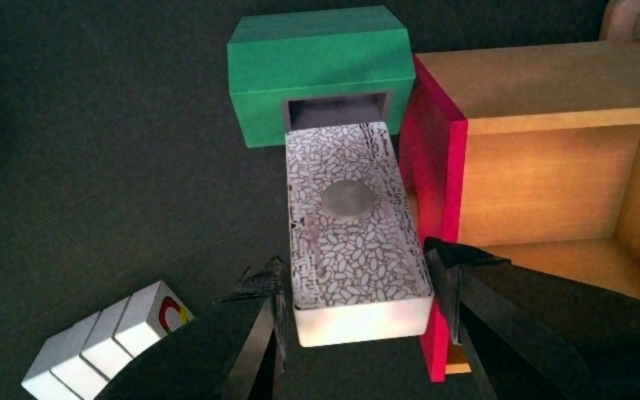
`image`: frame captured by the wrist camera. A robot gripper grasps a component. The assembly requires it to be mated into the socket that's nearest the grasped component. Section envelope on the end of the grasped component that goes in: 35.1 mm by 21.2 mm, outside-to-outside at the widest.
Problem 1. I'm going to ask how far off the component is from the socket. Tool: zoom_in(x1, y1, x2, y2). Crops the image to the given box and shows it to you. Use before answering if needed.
zoom_in(110, 50, 460, 400)
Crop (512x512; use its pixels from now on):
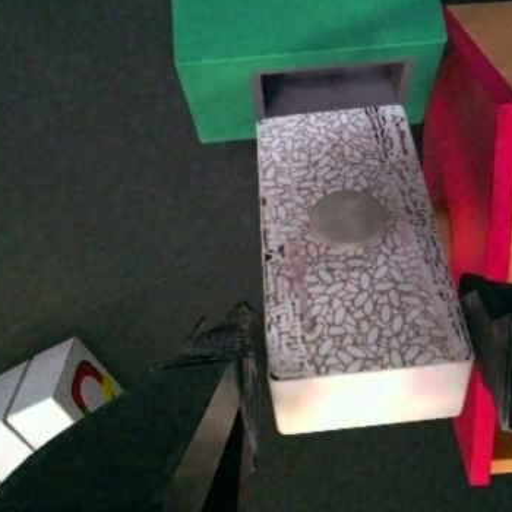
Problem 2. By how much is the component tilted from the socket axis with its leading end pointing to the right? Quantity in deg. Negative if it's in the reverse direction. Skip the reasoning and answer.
-1.7
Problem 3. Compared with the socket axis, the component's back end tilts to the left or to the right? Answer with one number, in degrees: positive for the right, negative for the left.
1.7
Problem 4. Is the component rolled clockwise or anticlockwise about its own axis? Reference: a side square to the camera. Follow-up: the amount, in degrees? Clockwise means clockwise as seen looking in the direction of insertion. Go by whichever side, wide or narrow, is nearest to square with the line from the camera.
Clockwise, 4.9°
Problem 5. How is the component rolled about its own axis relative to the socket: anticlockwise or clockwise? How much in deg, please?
Anticlockwise, 0.8°
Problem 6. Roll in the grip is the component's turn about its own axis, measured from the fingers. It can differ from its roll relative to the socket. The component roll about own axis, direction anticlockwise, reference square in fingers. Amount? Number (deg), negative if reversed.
-1.1
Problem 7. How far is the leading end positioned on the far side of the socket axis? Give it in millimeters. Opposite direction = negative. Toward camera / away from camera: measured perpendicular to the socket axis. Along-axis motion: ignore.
-3.8
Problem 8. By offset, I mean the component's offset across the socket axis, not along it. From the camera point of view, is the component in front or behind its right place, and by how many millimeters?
In front, 3.8 mm
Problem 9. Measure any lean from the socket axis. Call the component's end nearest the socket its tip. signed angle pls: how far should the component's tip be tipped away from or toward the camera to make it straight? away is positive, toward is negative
-21.1°
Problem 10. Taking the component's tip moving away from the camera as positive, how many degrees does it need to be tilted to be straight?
-21.1°
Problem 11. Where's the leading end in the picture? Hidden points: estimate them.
(330, 142)
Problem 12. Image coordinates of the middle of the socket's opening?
(331, 91)
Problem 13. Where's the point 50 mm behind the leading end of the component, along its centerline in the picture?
(358, 312)
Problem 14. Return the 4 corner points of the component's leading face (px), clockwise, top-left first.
(256, 117), (402, 102), (399, 166), (265, 179)
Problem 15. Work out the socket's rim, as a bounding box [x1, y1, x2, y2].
[259, 62, 405, 117]
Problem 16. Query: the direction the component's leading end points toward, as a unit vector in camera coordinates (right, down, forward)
[-0.09, -0.75, 0.65]
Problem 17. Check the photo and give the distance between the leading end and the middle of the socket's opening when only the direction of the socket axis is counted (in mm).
16.5 mm
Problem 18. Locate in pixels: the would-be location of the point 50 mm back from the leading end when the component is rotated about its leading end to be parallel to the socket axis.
(355, 344)
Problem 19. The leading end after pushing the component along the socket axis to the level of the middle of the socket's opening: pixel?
(323, 84)
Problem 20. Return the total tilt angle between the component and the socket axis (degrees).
21.2°
